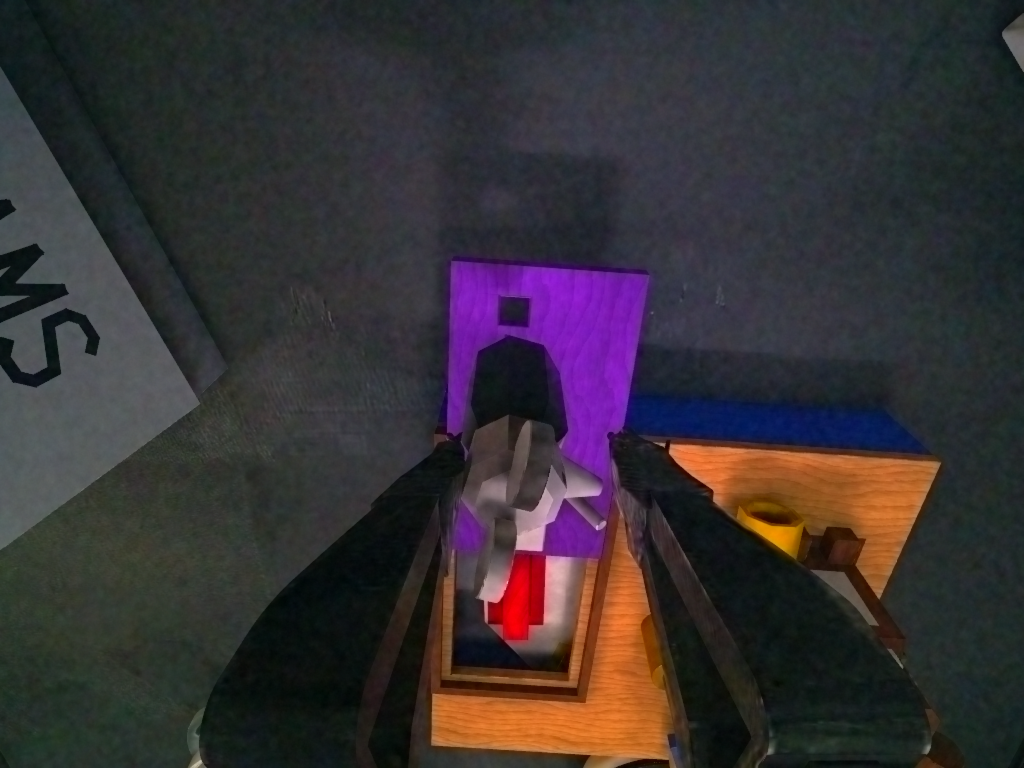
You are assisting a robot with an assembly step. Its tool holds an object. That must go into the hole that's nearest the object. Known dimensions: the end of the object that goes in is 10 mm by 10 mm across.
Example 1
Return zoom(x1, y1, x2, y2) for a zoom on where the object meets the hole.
zoom(450, 270, 600, 420)
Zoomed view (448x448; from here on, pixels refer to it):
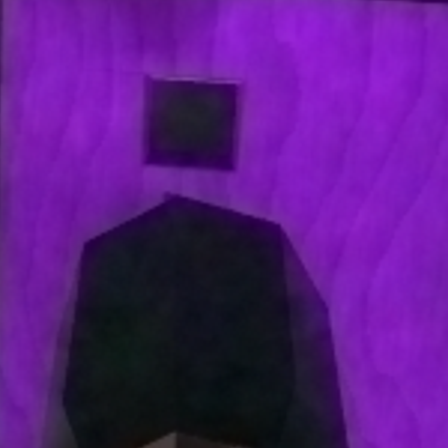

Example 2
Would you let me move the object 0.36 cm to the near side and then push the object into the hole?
Not yet. Twist the object 12° counterclockwise, as seen from its rear end. Then make that move, and push it straight in.

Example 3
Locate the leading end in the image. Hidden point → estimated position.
[192, 227]

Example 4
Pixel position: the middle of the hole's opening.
[193, 125]

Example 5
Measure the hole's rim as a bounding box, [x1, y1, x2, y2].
[144, 78, 242, 172]

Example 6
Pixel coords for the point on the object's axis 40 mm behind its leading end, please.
[191, 393]

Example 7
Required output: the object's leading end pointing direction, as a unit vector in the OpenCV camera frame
[0.01, -0.45, 0.89]

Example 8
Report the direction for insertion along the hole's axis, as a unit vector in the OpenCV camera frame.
[0.02, -0.44, 0.90]

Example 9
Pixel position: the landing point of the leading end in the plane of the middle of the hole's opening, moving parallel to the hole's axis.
[195, 152]
